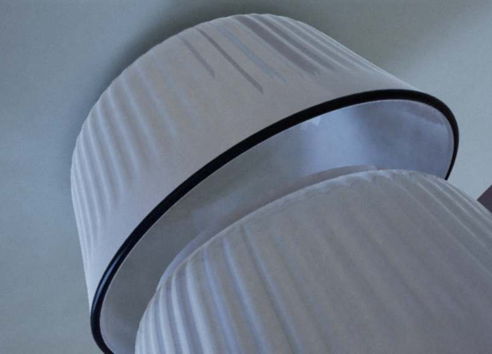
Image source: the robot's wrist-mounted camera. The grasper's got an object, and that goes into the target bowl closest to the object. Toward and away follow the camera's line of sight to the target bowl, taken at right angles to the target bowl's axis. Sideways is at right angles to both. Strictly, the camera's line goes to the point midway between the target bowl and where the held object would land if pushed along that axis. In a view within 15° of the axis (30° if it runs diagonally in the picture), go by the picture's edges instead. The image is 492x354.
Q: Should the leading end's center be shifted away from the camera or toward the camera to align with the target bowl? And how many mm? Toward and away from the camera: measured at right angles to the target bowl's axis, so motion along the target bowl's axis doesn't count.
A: away, 10.5 mm
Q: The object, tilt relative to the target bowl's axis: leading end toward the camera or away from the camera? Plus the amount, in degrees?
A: toward, 1 degree
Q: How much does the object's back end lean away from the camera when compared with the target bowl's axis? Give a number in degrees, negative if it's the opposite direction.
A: +1
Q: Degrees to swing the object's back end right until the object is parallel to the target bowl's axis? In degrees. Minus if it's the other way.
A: +5
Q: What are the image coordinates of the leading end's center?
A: (284, 253)
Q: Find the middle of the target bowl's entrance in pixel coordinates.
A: (285, 250)
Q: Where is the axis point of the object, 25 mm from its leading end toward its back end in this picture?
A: (329, 339)
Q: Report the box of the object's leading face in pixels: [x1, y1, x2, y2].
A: [153, 163, 410, 326]
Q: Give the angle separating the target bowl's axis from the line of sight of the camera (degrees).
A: 66 degrees
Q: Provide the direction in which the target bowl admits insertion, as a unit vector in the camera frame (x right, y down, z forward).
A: [-0.45, -0.72, 0.54]
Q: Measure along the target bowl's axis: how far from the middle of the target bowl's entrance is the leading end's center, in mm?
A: 5.2 mm
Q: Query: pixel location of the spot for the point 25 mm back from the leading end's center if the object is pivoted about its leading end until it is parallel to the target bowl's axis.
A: (338, 333)
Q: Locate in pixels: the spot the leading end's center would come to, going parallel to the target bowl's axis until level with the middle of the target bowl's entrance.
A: (274, 238)
